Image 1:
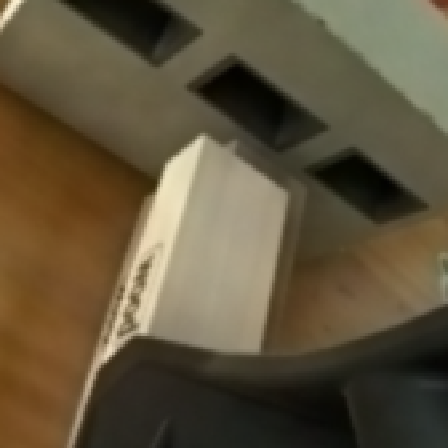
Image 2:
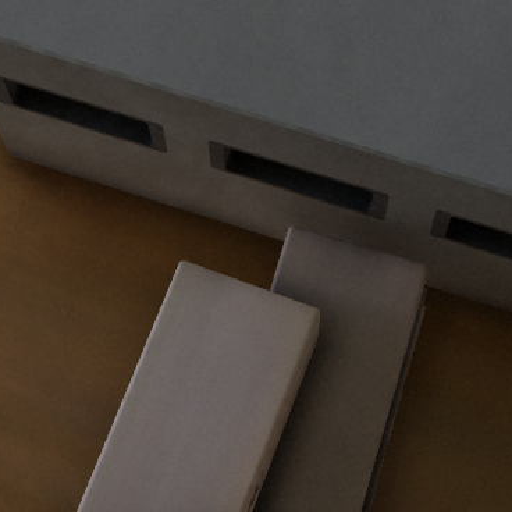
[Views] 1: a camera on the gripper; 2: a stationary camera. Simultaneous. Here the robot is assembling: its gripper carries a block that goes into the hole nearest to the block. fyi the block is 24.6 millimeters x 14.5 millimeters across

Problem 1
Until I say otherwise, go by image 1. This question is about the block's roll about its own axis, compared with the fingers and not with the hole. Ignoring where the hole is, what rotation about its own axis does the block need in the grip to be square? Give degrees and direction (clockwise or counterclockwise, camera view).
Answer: 2° clockwise
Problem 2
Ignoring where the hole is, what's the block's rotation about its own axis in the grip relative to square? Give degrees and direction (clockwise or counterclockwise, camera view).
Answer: 2° counterclockwise
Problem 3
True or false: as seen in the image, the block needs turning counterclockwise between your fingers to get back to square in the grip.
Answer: False
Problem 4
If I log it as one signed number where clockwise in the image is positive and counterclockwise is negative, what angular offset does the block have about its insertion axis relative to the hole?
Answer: -2°
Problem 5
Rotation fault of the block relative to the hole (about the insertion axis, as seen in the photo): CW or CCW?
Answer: CCW
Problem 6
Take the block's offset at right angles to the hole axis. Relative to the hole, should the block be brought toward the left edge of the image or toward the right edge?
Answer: It should be brought toward the right edge.
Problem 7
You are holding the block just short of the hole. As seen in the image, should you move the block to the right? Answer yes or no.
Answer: Yes
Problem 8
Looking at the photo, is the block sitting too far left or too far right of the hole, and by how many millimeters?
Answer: Too far left, 2 mm
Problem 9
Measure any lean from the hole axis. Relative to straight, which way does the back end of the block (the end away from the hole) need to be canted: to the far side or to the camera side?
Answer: Far side
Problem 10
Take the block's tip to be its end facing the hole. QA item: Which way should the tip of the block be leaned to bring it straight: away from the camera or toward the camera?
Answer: The tip should be leaned 8° toward the camera.
